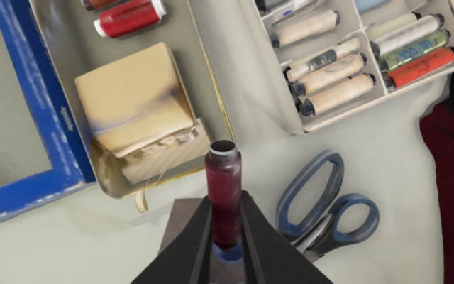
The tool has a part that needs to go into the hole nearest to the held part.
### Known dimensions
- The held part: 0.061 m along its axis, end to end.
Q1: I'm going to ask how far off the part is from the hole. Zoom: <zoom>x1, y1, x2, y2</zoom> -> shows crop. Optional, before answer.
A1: <zoom>140, 124, 300, 284</zoom>
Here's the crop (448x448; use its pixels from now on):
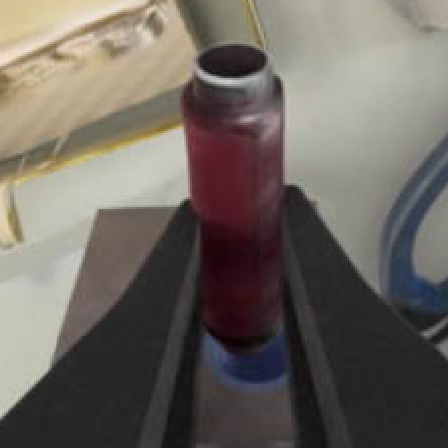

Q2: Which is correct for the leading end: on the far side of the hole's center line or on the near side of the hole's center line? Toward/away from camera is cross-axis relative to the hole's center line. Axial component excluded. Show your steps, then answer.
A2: Leading end at (244, 331), hole at (256, 345)
Gap along the axis ≈ 7.0 mm
Pushed straight in, it lands at (246, 356)
Its miss has a component of 10.9 px to the near side
Scale that way ≈ 4.2 px/mm
Offset = 10.9 / 4.2 = 2.6 mm
=> near side

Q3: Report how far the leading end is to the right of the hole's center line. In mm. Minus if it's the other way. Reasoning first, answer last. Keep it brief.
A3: Leading end at (244, 331), hole at (256, 345)
Gap along the axis ≈ 7.0 mm
Pushed straight in, it lands at (246, 356)
Its miss has a component of 10.8 px left
Scale that way ≈ 4.96 px/mm
Offset = 10.8 / 4.96 = 2.2 mm
=> -2.2

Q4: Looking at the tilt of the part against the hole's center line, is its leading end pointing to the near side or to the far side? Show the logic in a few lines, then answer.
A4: Leading end at (244, 331)
50 mm back along its center line: (235, 118)
If it were straight, that would be at (232, 107)
The difference has a component of 10.5 px to the near side
At about 3.19 px/mm, that's 10.5 / 3.19 = 3.3 mm
Its rear end leans asin(3.3 / 50) = 4° that way, so its leading end points to the far side
=> far side
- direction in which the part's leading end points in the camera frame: [0.03, 0.88, 0.48]
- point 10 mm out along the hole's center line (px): (254, 308)
